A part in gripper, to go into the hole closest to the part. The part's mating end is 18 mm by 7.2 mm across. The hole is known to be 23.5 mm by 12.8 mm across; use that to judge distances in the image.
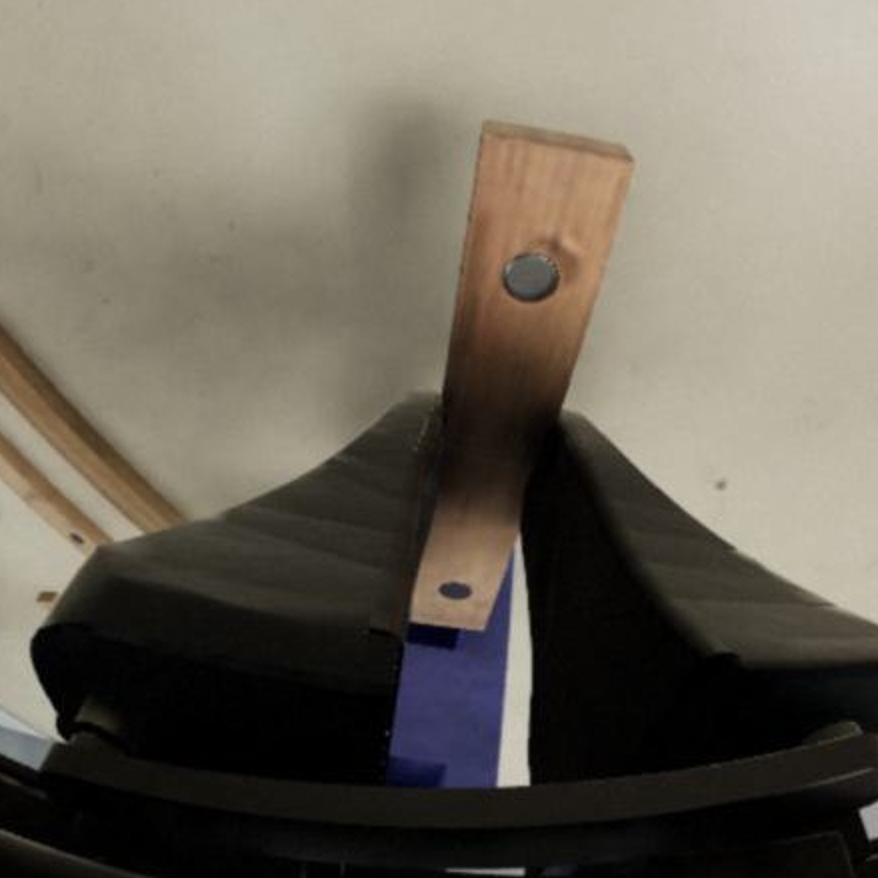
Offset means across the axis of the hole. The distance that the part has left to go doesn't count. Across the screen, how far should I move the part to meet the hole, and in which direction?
7.3 mm to the left
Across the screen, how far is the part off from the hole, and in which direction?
7.3 mm to the right
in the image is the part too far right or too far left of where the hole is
too far right
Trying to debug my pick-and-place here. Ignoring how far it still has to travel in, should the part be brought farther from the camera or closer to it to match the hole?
Closer
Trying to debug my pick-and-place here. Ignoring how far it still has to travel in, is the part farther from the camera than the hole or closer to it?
Farther
